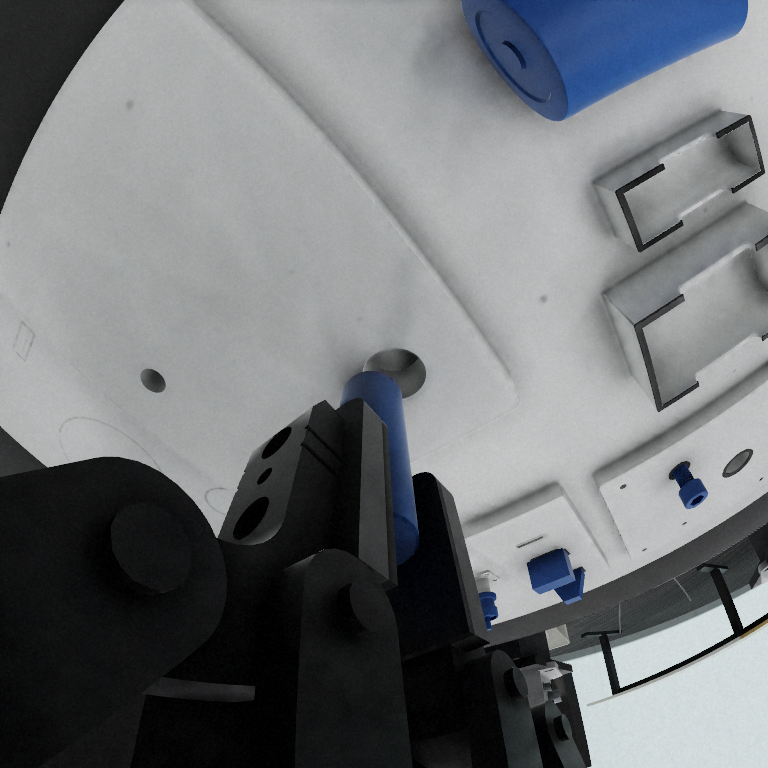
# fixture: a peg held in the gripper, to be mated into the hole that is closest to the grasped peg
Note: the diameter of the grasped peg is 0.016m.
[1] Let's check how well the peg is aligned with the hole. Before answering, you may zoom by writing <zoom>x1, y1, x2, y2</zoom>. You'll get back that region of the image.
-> <zoom>280, 280, 450, 450</zoom>
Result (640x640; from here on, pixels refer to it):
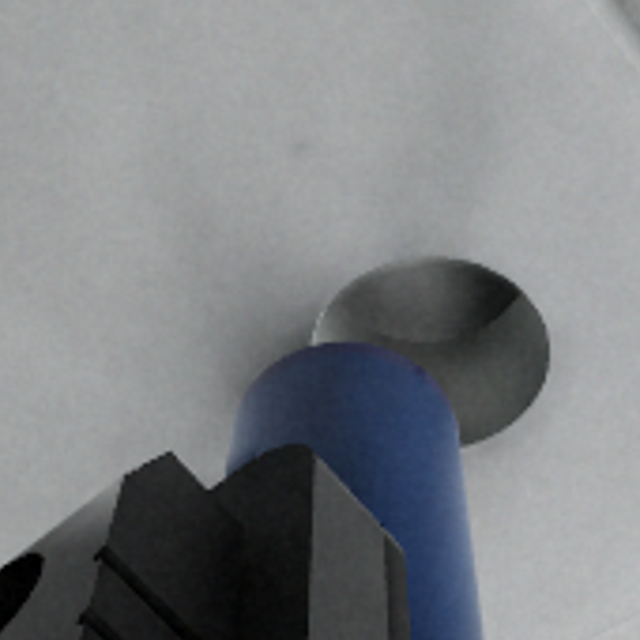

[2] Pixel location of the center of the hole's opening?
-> (430, 359)

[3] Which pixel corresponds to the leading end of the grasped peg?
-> (345, 441)

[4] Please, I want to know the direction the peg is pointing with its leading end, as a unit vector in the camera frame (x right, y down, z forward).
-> [-0.02, -0.45, 0.89]

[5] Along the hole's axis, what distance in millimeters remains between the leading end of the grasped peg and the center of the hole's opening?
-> 4.4 mm

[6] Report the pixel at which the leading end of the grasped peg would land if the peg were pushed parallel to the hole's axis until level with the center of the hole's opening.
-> (346, 403)

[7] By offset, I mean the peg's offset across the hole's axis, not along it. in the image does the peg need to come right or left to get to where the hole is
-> right

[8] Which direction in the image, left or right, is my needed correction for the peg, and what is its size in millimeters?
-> Right, 6.0 mm

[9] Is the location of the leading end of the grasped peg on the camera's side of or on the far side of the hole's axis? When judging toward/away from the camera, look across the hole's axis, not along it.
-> Far side

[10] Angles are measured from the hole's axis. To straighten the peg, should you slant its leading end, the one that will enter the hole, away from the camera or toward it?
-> toward

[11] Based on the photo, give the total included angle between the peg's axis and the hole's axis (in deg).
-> 11 degrees
